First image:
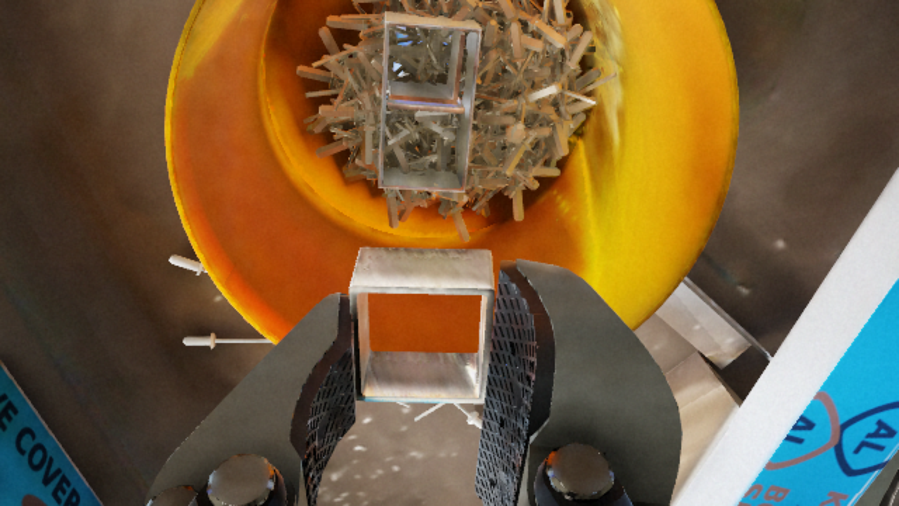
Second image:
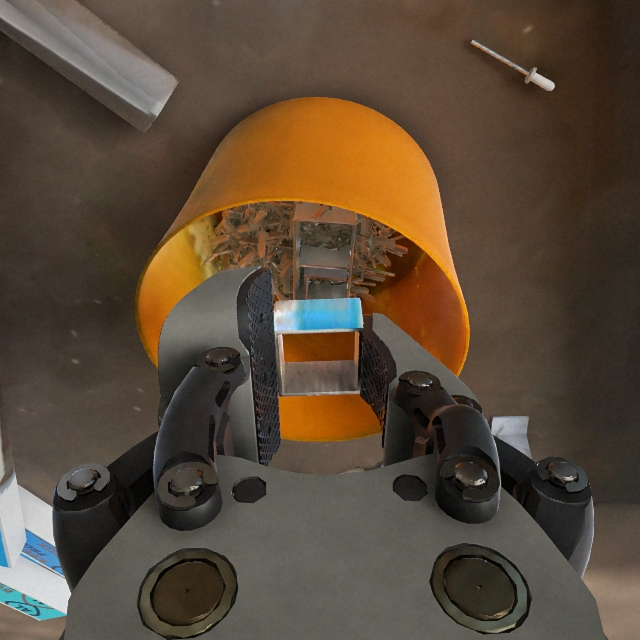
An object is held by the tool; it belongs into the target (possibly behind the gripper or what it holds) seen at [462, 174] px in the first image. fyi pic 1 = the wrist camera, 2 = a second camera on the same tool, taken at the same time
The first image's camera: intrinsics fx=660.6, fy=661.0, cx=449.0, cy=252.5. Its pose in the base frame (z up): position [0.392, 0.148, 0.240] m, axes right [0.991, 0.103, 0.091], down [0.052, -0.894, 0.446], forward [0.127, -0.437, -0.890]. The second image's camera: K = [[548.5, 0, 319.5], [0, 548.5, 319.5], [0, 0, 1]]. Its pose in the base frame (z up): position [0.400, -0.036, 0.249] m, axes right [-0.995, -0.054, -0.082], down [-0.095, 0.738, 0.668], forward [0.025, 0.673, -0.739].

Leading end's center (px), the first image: (424, 305)
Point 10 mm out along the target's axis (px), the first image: (467, 192)
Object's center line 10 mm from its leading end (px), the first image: (422, 335)
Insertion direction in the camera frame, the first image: [-0.09, -0.45, 0.89]
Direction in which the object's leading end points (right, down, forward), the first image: [0.01, -0.49, 0.87]
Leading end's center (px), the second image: (318, 333)
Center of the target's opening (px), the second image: (300, 344)
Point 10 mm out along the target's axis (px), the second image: (297, 364)
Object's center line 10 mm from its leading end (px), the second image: (319, 355)
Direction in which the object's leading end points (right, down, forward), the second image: [-0.02, -0.63, 0.78]
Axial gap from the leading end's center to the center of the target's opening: 16.6 mm
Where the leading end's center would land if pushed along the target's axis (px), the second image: (322, 299)
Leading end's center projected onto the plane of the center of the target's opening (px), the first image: (420, 266)
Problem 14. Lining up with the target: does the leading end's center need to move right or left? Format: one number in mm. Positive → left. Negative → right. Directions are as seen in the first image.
-12.6
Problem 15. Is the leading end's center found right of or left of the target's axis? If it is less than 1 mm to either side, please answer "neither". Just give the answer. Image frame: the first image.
Left
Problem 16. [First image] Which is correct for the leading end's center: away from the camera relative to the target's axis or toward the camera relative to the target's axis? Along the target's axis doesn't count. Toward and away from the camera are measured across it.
Away
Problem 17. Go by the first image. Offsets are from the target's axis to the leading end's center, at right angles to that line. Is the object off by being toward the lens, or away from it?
Away from the lens, 19.4 mm.
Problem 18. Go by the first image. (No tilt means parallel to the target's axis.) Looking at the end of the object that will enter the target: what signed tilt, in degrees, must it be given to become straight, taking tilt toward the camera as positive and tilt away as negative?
-2°
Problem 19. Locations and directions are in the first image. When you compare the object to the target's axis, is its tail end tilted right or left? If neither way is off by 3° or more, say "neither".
Left
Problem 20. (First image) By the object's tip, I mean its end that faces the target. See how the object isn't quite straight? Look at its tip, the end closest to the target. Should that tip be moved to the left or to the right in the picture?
Left
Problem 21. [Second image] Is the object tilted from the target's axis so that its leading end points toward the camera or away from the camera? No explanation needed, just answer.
Away
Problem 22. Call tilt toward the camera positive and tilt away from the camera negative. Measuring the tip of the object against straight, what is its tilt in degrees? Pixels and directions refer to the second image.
-4°
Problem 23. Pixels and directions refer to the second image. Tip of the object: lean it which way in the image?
Right
